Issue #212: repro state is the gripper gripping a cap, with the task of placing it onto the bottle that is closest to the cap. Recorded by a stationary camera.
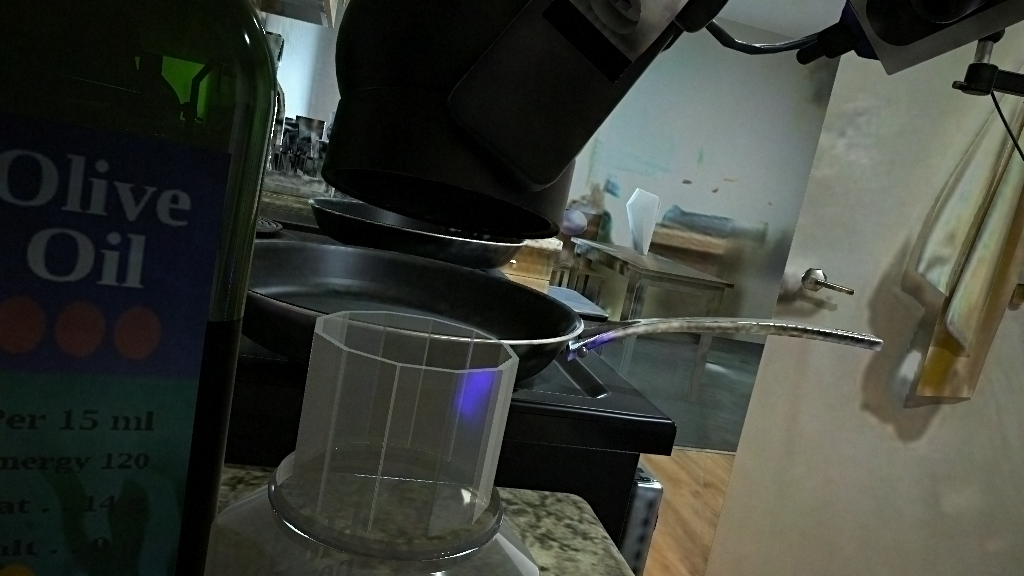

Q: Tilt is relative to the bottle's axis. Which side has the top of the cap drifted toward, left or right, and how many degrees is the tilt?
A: Right, 3°

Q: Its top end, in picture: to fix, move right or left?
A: left

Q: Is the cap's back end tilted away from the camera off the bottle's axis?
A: Yes
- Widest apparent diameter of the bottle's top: 205 px
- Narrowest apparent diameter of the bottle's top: 52 px
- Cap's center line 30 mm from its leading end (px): (475, 62)
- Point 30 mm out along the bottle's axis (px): (445, 190)
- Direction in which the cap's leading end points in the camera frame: [-0.21, 0.97, -0.09]
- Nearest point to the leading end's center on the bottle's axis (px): (441, 207)
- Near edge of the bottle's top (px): (412, 367)
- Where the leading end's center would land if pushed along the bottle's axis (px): (418, 338)
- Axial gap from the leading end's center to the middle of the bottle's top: 26.6 mm
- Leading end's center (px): (442, 208)
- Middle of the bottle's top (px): (418, 338)
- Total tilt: 14°
